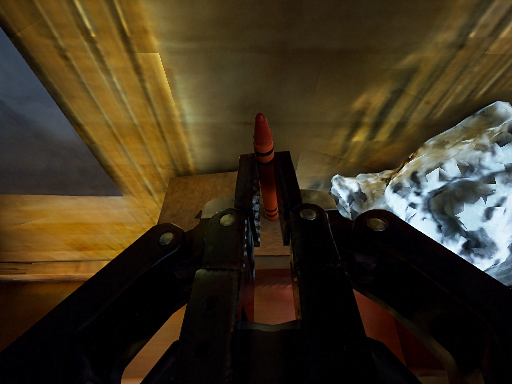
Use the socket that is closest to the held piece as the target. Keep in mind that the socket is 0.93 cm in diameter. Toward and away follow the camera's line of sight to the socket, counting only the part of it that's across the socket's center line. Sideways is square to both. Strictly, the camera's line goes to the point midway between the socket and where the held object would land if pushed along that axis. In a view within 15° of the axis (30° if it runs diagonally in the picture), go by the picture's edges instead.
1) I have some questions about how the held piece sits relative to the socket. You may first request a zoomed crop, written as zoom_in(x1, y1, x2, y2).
zoom_in(230, 180, 330, 280)
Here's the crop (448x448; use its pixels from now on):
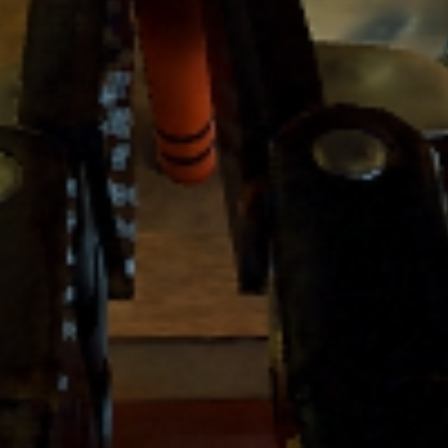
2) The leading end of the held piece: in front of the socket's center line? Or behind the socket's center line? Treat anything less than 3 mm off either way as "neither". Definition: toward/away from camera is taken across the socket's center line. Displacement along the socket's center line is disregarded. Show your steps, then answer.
Leading end at x=188, y=163, socket at x=168, y=143
Gap along the axis ≈ 1.8 mm
Pushed straight in, it lands at x=191, y=168
Its miss has a component of 32.9 px toward the viewer
Scale that way ≈ 6.17 px/mm
Offset = 32.9 / 6.17 = 5.3 mm
So: In front
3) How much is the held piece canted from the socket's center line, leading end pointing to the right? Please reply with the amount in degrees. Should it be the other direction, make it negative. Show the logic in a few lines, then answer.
Leading end at x=188, y=163
30 mm back along its center line: x=175, y=58
If it were straight, that would be at x=130, y=60
The difference has a component of 40.4 px to the right
At about 8.37 px/mm, that's 40.4 / 8.37 = 4.8 mm
Its back end leans asin(4.8 / 30) = 9° that way, so its leading end points to the left
So: -9
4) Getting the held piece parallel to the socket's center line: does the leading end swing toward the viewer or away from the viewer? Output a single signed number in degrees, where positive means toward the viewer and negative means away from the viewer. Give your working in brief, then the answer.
Leading end at x=188, y=163
30 mm back along its center line: x=175, y=58
If it were straight, that would be at x=130, y=60
The difference has a component of 17.8 px toward the viewer
At about 7.02 px/mm, that's 17.8 / 7.02 = 2.5 mm
Its back end leans asin(2.5 / 30) = 5° that way, so its leading end points away from the viewer
So: 5
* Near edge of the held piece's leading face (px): x=200, y=185
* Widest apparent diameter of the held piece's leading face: 53 px
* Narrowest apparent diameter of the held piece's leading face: 48 px
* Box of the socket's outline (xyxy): [136, 114, 199, 173]
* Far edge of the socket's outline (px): x=154, y=119
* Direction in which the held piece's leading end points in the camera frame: [0.10, 0.50, 0.86]
